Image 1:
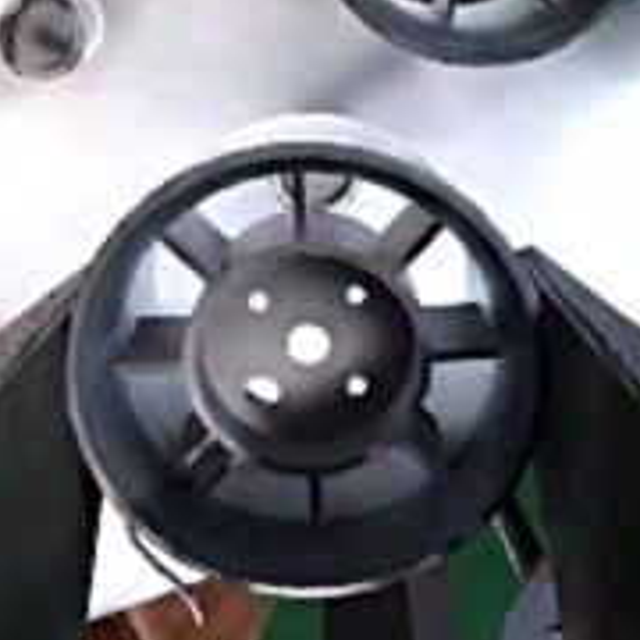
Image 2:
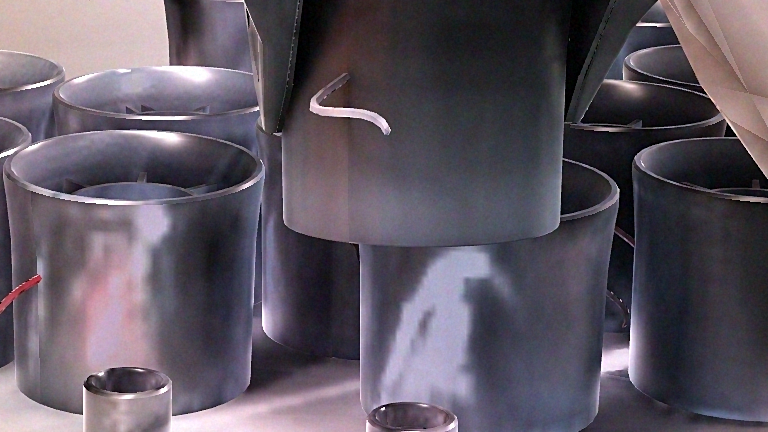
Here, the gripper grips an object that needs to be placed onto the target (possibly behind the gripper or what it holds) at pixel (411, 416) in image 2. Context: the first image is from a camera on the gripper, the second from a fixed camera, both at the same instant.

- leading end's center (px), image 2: [421, 221]
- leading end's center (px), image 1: [310, 277]
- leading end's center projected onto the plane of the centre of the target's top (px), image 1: [312, 202]
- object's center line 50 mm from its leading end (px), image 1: [306, 388]
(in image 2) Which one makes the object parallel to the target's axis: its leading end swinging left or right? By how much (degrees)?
left, 1.3°
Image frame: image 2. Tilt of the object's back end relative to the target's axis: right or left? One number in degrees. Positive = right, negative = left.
-1.3
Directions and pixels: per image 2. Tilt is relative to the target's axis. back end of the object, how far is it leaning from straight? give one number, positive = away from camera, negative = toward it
+5.9°
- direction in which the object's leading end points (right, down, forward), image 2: [-0.01, 0.98, 0.18]
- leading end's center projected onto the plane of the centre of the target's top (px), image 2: [414, 426]
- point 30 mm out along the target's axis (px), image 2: [416, 269]
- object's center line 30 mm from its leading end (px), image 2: [423, 63]
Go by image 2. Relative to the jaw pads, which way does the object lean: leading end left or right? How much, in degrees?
left, 0.8°
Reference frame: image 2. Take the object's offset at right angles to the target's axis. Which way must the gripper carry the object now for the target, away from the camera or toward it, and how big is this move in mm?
Away from the camera, 5.7 mm.
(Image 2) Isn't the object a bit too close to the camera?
Yes
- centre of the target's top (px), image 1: [315, 173]
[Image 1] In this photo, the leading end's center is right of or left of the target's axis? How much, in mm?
left, 0.5 mm
